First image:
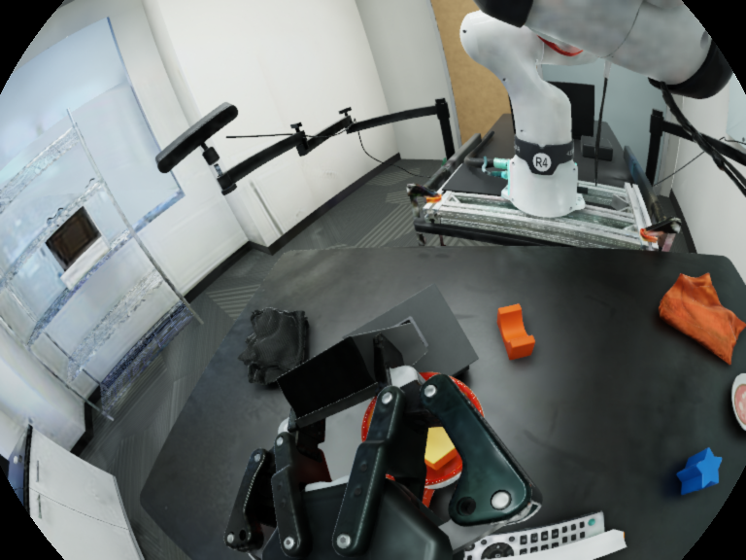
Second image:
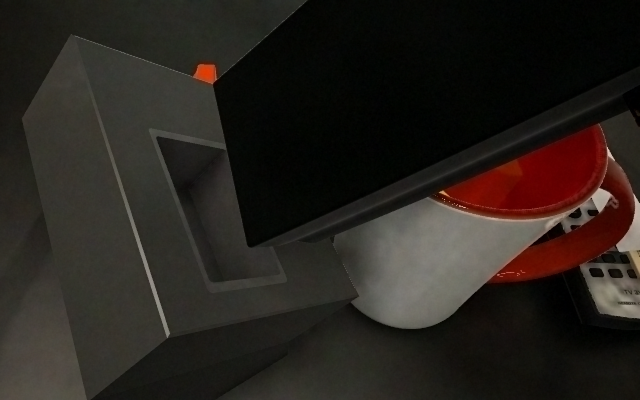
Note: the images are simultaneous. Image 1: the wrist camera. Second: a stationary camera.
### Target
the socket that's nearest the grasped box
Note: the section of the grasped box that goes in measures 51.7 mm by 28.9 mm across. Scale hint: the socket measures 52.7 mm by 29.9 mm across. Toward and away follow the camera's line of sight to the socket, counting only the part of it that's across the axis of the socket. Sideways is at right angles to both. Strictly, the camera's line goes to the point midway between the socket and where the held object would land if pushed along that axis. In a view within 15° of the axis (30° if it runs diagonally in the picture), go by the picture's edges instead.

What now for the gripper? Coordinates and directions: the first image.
Swing the grasped box's tail end 14° to the right and 3° toward the top of the picture, pivoting on its leading end. Move the grasped box 0.26 cm to the left and 0.20 cm toward the top of the picture. Then slide it straight in.
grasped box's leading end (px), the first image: (395, 350)
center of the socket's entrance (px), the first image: (393, 346)
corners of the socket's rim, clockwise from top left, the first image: (361, 346), (409, 318), (425, 345), (377, 373)
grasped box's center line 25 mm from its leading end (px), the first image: (386, 354)
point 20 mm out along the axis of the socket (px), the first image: (392, 348)
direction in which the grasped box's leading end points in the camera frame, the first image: [0.35, 0.09, 0.93]
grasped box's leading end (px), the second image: (263, 166)
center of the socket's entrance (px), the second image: (219, 206)
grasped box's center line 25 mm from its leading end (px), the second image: (322, 130)
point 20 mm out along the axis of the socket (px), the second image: (257, 169)
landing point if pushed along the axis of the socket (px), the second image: (225, 203)
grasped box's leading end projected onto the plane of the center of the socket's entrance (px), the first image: (396, 348)

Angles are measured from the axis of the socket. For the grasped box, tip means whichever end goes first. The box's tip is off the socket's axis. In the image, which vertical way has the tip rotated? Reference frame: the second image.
Up

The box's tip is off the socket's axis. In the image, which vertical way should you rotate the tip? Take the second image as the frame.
Down
